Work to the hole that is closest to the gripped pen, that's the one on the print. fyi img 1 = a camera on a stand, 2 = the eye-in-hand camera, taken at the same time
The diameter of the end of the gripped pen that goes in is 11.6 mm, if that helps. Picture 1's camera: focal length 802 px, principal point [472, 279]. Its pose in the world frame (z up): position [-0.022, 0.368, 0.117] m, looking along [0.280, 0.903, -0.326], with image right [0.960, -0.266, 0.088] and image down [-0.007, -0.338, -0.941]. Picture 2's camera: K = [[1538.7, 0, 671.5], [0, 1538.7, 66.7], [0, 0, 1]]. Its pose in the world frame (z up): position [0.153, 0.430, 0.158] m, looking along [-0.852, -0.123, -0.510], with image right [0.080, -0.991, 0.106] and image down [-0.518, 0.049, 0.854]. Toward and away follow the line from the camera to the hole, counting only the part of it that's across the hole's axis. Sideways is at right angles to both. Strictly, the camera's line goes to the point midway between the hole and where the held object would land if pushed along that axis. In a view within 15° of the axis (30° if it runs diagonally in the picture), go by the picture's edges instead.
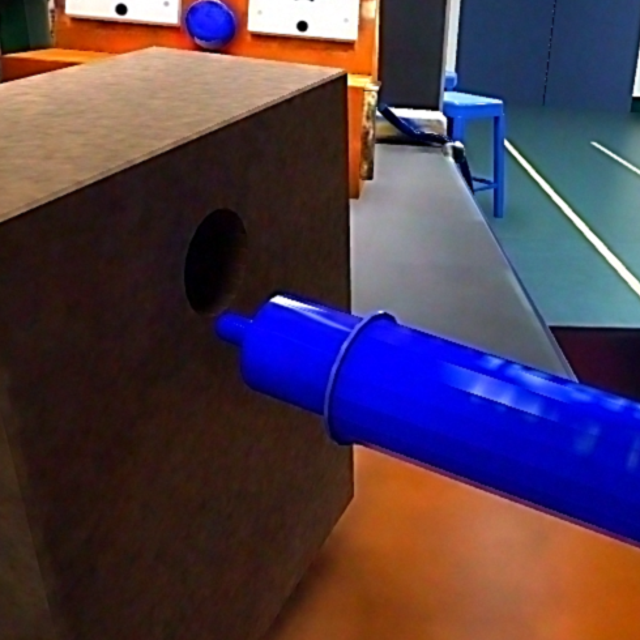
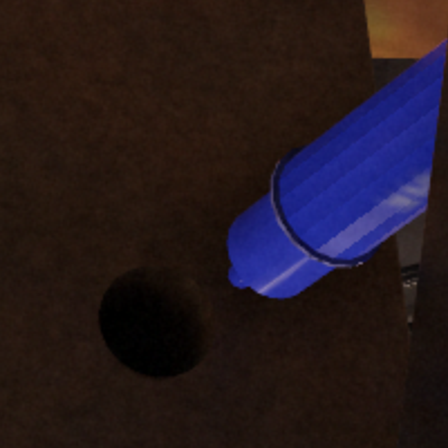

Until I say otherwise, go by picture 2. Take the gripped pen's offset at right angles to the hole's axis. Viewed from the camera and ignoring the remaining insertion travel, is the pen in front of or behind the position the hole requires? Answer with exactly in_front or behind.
behind
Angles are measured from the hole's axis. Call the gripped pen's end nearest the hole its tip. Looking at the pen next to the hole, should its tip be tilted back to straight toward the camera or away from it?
Its tip should be tilted back away from the camera.
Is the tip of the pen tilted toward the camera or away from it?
toward
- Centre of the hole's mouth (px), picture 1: [218, 263]
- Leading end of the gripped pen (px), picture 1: [218, 323]
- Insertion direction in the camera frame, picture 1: [-0.96, -0.17, 0.24]
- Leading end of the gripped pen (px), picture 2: [235, 279]
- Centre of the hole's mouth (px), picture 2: [158, 320]
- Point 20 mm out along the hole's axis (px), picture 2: [225, 256]
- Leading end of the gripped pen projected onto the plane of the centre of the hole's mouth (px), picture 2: [219, 293]
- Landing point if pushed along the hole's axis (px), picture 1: [183, 316]
